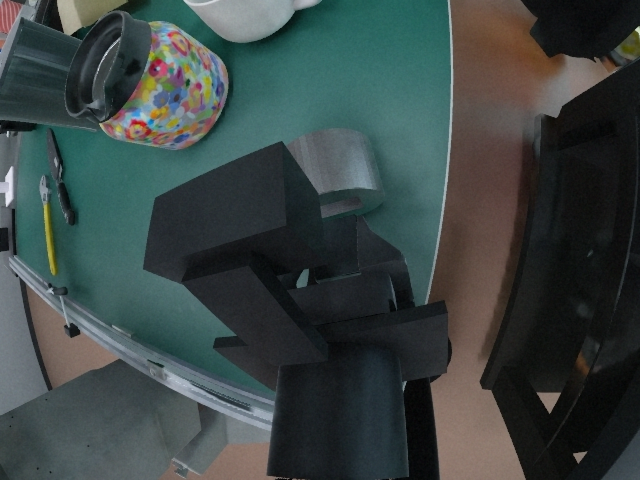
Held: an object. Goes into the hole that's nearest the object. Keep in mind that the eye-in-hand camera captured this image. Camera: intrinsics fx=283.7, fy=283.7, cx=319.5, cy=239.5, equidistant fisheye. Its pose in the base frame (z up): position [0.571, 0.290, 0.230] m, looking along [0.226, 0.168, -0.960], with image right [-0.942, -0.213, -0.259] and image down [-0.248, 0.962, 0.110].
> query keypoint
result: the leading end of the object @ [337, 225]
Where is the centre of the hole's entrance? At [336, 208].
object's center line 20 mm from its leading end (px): [340, 252]
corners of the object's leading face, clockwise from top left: [308, 224], [355, 212], [363, 226], [320, 236]
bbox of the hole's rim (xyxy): [305, 196, 365, 219]
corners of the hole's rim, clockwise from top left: [305, 210], [357, 196], [365, 206], [318, 219]
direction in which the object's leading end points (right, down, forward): [-0.11, -0.92, 0.38]
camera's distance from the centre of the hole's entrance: 18.8 cm
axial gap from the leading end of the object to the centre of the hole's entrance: 8 mm
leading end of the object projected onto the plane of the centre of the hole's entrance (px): [334, 215]
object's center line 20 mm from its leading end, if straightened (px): [342, 253]

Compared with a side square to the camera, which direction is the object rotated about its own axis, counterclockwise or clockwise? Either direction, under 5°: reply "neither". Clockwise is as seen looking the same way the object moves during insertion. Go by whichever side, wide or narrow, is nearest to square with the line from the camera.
counterclockwise

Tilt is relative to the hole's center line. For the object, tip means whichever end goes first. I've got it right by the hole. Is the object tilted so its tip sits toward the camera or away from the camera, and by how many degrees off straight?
Tip away from the camera, 11°

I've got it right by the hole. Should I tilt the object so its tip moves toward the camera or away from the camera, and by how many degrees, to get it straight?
Tip toward the camera, 11°

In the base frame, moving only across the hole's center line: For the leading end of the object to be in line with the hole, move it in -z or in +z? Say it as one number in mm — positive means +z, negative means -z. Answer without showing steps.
13

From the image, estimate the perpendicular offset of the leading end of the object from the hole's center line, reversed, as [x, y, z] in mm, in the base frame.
[-2.7, -5.4, 13.1]

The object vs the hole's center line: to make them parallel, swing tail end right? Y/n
yes

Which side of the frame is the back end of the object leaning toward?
Left

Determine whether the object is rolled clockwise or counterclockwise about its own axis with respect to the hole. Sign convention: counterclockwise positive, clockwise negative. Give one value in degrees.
-1

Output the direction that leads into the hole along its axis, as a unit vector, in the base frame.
[0.45, -0.85, -0.26]

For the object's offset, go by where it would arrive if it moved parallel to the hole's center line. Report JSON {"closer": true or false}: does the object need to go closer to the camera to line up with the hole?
{"closer": true}
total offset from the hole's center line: 14 mm
